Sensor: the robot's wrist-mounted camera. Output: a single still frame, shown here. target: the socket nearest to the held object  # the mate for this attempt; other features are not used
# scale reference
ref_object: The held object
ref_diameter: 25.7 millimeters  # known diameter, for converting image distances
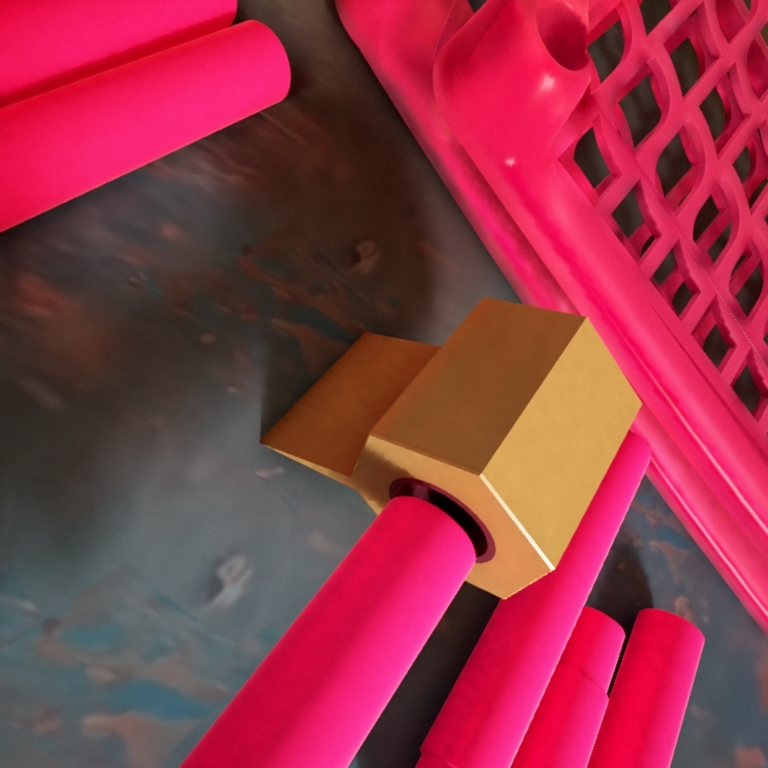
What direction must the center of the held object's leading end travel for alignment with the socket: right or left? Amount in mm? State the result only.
0.3 mm right

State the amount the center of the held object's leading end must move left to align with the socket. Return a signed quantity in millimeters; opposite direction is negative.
-0.3

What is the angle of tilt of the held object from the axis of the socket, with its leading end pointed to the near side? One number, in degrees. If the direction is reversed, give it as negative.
-4

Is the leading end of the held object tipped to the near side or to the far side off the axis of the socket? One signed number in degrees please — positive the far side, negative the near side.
4
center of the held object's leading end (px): [430, 533]
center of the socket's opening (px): [440, 521]
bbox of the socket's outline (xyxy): [396, 484, 487, 557]
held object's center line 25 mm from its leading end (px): [373, 614]
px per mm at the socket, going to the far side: 1.7
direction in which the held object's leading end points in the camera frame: [0.56, -0.59, 0.58]
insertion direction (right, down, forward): [0.56, -0.64, 0.53]
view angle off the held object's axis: 62 degrees
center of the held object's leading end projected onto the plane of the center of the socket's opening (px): [439, 519]
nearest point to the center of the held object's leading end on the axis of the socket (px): [430, 535]
